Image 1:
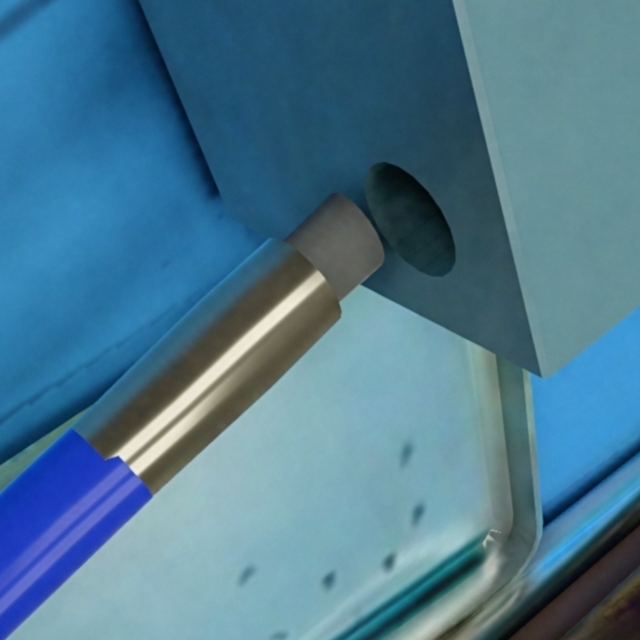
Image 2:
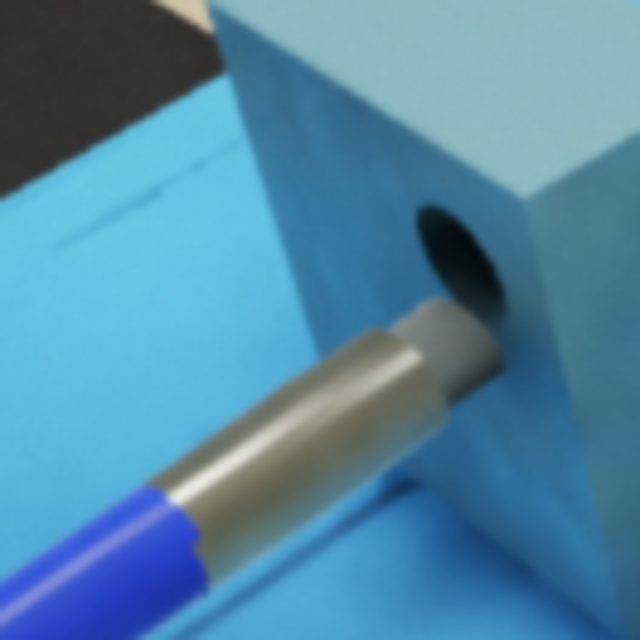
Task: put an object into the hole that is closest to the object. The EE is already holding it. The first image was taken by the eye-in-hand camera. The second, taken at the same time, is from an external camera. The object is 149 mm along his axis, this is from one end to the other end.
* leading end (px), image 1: [355, 229]
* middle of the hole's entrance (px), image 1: [408, 220]
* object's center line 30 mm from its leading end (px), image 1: [88, 484]
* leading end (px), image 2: [465, 336]
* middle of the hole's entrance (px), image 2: [461, 266]
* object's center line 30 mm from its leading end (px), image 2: [142, 562]
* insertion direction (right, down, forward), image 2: [0.76, -0.52, 0.40]
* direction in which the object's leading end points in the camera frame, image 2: [0.67, -0.55, 0.49]
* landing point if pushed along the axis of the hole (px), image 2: [485, 324]
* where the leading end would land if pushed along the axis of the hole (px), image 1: [373, 216]
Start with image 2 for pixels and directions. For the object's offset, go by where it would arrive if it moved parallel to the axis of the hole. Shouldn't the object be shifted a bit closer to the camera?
Yes
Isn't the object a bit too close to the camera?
No
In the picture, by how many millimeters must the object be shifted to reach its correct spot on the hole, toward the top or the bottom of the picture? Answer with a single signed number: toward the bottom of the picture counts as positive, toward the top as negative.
-4.5 mm
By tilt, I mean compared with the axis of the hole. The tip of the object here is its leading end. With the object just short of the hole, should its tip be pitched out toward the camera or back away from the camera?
Out toward the camera
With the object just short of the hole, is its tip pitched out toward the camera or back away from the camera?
Back away from the camera
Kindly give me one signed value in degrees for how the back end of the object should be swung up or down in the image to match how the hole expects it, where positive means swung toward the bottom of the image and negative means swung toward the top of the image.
-3°
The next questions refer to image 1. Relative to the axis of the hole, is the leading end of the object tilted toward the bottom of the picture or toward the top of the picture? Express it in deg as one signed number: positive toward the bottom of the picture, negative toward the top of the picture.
-6
